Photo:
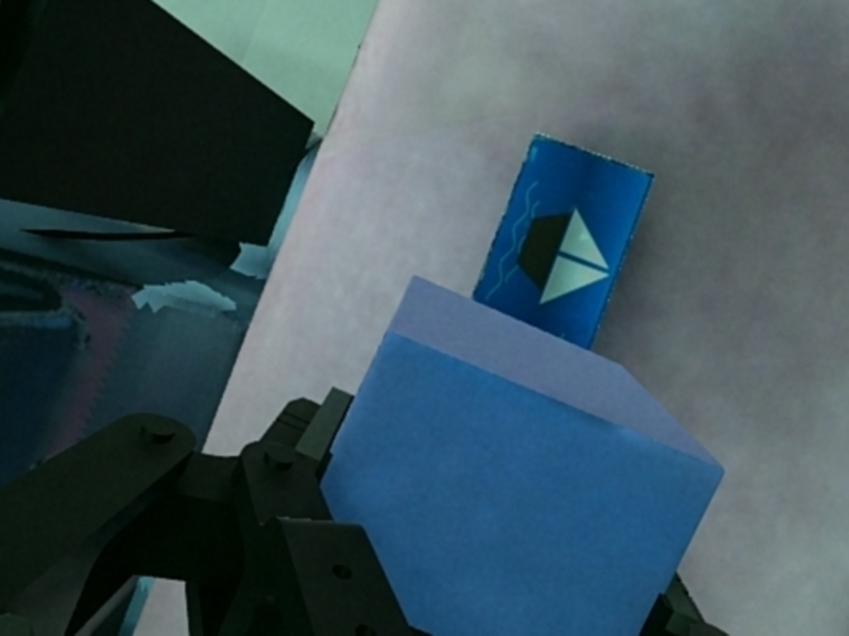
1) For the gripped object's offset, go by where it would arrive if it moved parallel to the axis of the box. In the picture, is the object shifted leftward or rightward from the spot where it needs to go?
It's shifted leftward.

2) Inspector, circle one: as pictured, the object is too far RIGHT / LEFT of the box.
Left

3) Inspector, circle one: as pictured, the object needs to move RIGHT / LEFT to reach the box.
Right

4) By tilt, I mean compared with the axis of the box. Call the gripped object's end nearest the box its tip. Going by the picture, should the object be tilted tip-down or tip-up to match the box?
tip-down

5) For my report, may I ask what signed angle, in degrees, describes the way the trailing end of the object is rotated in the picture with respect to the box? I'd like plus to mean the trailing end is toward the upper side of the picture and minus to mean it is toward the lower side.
-10°

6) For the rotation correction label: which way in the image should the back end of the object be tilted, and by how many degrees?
Left, 9°

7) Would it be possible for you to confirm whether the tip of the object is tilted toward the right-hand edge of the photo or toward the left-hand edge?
It is tilted toward the left-hand edge.

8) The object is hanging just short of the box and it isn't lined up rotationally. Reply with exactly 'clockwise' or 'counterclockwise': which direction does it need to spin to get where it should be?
counterclockwise

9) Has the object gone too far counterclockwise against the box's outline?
No

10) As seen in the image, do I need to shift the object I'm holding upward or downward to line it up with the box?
downward

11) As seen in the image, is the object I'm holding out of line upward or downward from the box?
upward

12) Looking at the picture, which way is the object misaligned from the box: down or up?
Up
